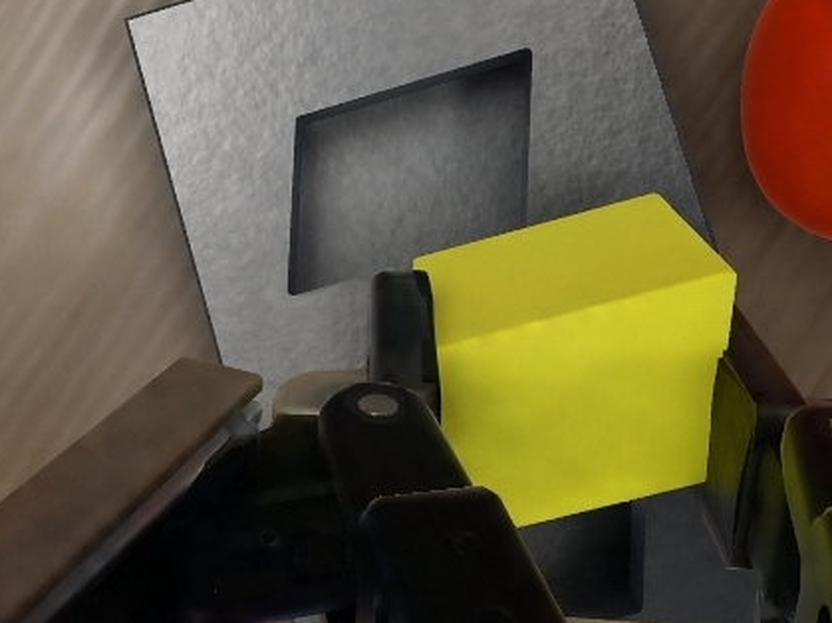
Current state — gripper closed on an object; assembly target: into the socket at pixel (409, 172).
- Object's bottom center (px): [527, 309]
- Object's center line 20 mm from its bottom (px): [545, 357]
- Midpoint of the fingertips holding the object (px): [540, 338]
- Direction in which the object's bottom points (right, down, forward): [0.05, -0.23, 0.97]
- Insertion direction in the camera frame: [0.10, 0.06, 0.99]

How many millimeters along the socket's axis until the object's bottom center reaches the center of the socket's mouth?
Hard to tell when looking along the axis: probably 0 to 11 mm. A side view would settle it.
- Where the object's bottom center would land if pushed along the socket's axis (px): [524, 308]

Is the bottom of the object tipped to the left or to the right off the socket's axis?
Left

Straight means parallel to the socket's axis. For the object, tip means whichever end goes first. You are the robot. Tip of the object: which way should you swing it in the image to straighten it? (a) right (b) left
a

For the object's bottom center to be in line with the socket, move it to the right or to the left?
Left

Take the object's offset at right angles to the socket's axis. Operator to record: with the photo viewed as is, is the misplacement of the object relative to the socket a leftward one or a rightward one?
Rightward

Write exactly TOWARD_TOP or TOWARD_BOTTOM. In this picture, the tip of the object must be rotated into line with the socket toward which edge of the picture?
TOWARD_BOTTOM

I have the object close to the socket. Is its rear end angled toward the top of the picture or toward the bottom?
Bottom

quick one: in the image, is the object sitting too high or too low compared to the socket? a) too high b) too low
b

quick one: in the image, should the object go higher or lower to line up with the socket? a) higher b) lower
a
